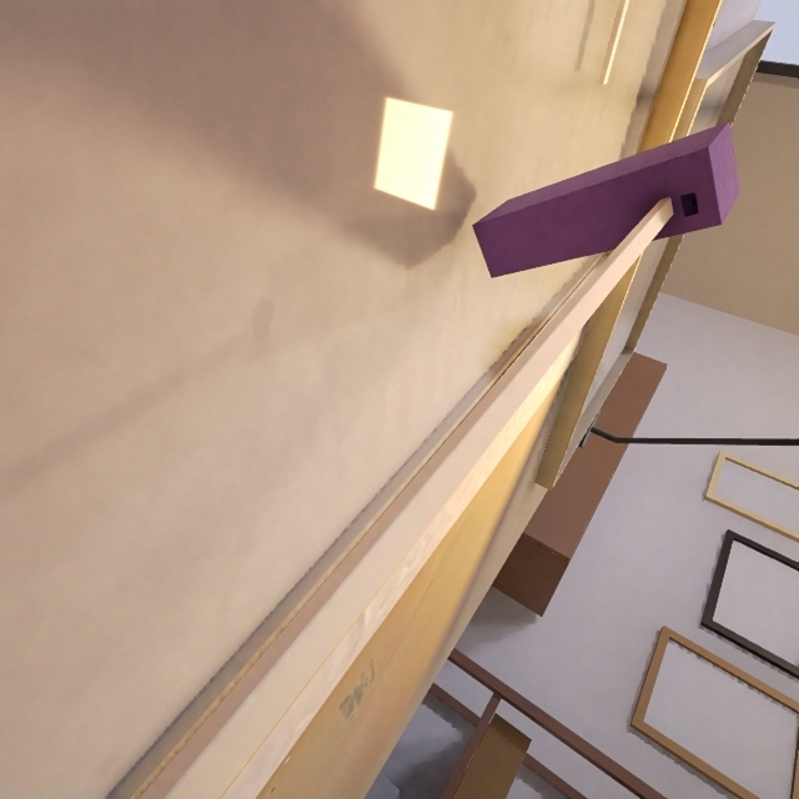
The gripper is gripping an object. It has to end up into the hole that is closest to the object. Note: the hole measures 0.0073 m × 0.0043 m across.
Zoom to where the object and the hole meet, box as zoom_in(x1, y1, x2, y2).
zoom_in(610, 160, 740, 290)
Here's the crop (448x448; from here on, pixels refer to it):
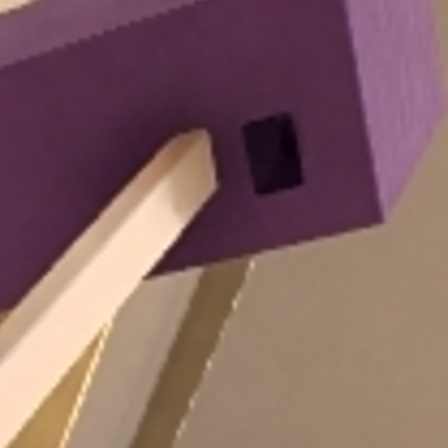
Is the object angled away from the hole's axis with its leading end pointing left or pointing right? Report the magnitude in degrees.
0.0°
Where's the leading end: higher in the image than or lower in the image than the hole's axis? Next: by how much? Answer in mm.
1.8 mm lower
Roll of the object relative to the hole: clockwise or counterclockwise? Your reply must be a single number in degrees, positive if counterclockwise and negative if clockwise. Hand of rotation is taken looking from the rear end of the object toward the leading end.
-1.3
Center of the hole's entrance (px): [273, 154]
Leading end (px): [194, 163]
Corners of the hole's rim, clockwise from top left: [240, 124], [291, 110], [305, 185], [255, 198]
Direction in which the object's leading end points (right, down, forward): [0.58, -0.55, 0.61]
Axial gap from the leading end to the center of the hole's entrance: 1.4 mm
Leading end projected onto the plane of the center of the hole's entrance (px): [198, 158]
